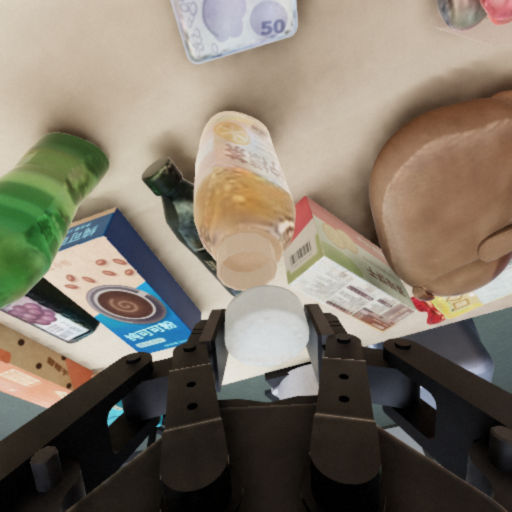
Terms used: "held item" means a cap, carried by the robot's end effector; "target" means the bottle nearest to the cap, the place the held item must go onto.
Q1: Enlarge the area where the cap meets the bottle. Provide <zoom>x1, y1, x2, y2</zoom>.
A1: <zoom>180, 200, 350, 370</zoom>
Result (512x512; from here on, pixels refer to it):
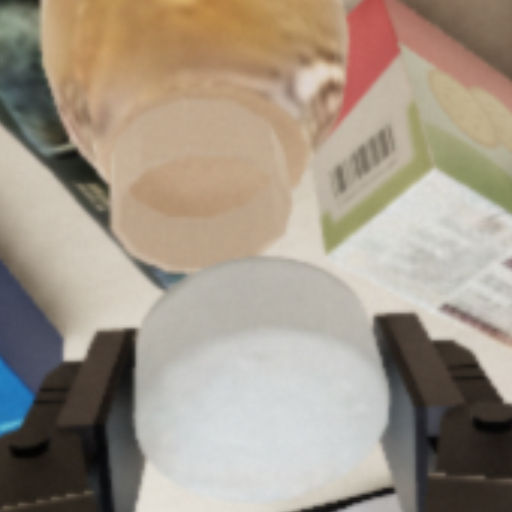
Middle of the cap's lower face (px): [253, 345]
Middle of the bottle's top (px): [201, 216]
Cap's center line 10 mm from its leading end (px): [259, 391]
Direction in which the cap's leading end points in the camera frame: [-0.07, -0.55, 0.83]
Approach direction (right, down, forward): [-0.07, -0.69, 0.72]
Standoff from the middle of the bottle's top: 26 mm
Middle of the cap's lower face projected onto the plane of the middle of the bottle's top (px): [240, 230]
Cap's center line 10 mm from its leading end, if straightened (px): [259, 398]

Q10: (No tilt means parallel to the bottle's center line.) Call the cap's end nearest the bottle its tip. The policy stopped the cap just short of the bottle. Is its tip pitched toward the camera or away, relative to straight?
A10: Its tip is pitched away from the camera.

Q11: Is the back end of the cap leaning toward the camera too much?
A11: Yes

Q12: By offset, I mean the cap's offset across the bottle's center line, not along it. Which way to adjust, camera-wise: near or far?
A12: Near.

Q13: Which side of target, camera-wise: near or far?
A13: Far.
